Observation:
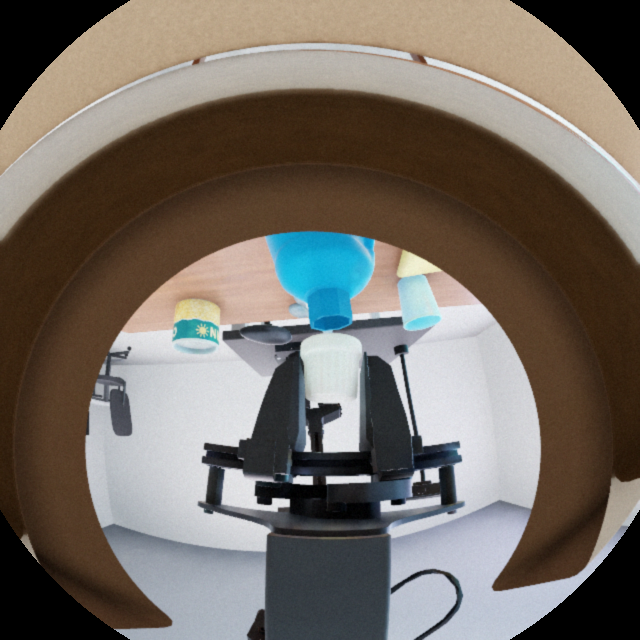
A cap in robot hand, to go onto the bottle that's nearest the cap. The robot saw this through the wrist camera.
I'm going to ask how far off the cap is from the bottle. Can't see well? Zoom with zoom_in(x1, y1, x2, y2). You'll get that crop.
zoom_in(240, 250, 400, 410)
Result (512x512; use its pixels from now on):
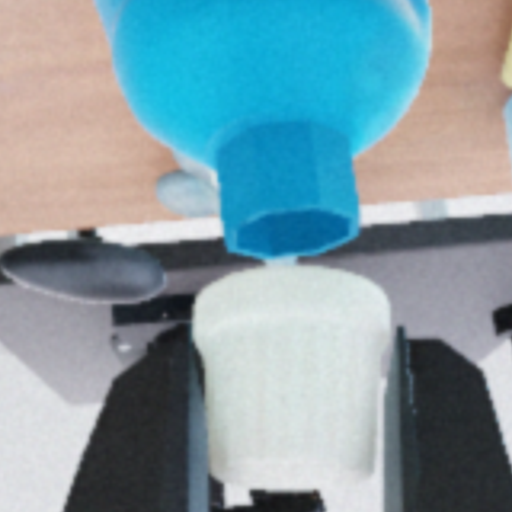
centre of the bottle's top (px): [292, 234]
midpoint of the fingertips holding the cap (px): [292, 396]
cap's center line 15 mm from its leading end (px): [292, 411]
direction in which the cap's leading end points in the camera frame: [0.01, -0.89, 0.46]
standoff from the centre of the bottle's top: 10.9 mm
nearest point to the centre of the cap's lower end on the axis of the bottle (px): [301, 307]
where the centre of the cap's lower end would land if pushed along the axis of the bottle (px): [282, 228]
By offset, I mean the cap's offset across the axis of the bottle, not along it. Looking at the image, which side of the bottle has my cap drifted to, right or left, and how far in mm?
Left, 1.3 mm
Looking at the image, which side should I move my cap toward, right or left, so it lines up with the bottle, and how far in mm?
Right, 1.3 mm
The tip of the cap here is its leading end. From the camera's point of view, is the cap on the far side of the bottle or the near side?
The near side
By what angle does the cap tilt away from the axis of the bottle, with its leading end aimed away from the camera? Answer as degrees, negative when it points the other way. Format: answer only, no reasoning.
6
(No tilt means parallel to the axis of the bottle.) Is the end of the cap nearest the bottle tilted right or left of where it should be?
right
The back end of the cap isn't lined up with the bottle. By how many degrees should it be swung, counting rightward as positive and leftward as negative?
+6°
